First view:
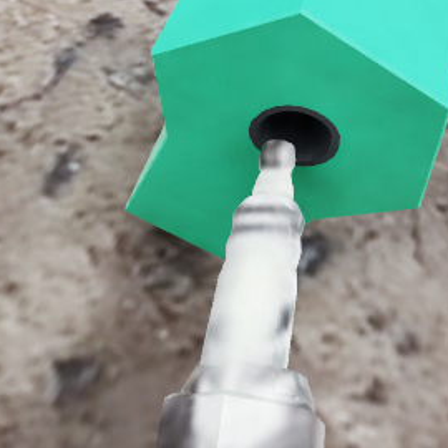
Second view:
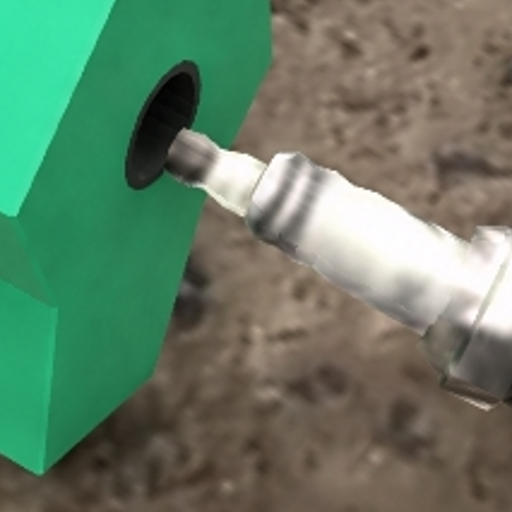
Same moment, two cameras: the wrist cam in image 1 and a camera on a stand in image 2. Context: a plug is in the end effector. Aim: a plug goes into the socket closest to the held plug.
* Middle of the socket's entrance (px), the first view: (294, 137)
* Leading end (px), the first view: (278, 148)
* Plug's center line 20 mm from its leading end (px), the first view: (260, 265)
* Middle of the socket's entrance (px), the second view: (163, 126)
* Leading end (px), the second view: (174, 150)
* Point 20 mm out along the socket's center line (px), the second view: (314, 207)
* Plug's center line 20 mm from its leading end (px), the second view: (333, 229)
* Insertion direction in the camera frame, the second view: [-0.87, -0.48, 0.14]
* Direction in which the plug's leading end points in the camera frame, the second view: [-0.89, -0.45, -0.03]
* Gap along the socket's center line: 3 mm
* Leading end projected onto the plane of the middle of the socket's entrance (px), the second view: (154, 139)
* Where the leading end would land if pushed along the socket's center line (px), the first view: (282, 135)

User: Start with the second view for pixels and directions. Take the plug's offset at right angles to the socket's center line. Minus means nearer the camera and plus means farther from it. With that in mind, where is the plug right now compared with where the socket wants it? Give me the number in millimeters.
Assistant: -1 mm

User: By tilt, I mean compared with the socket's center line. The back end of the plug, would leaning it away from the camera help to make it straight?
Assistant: No

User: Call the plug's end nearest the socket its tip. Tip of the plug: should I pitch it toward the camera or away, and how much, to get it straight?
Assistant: Away, 9.7°

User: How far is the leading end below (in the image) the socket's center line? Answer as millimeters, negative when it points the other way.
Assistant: 2
